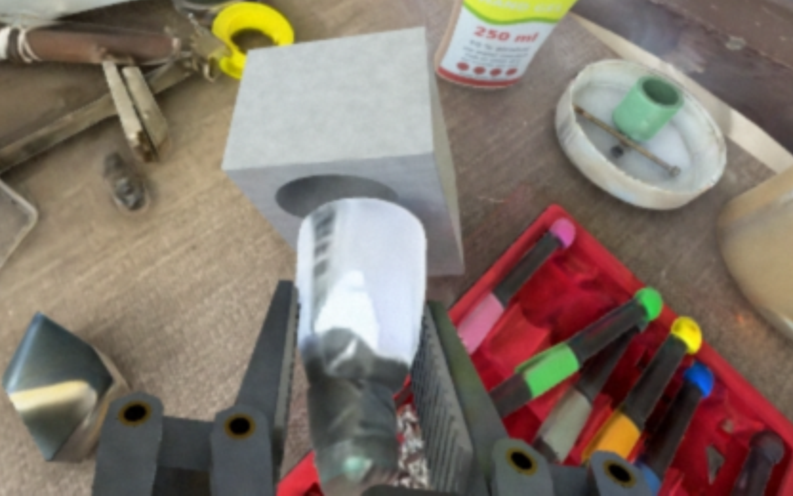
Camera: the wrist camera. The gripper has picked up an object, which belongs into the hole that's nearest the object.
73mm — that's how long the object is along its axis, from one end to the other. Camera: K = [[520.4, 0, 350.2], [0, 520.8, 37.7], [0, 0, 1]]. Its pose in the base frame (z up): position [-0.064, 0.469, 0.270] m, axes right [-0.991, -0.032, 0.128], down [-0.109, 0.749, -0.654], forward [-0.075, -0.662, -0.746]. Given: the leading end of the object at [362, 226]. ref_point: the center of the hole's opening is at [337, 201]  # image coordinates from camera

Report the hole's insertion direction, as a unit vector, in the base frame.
[-0.01, -1.00, 0.00]
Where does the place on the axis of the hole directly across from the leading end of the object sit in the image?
[335, 222]
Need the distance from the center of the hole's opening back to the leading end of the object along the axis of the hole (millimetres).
7.7
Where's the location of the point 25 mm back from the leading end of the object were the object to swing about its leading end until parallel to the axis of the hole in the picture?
[359, 303]
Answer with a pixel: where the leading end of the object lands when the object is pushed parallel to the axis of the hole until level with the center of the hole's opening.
[362, 205]
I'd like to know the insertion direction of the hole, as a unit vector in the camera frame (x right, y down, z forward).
[0.04, -0.75, 0.66]
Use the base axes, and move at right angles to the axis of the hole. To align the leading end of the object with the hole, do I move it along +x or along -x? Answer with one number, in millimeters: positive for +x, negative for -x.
9.5
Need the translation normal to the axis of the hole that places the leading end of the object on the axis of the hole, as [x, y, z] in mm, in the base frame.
[9.5, -0.1, 1.5]
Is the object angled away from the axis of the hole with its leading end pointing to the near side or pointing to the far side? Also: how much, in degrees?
8° to the far side
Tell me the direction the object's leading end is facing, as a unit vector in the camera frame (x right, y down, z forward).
[0.05, -0.64, 0.76]
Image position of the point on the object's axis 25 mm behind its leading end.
[359, 299]
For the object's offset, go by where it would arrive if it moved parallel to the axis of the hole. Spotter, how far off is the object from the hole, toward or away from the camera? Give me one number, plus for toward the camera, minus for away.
-2.5 mm
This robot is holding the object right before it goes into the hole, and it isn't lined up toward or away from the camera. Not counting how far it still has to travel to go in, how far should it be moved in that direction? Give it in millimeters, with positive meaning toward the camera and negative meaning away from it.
+2.5 mm
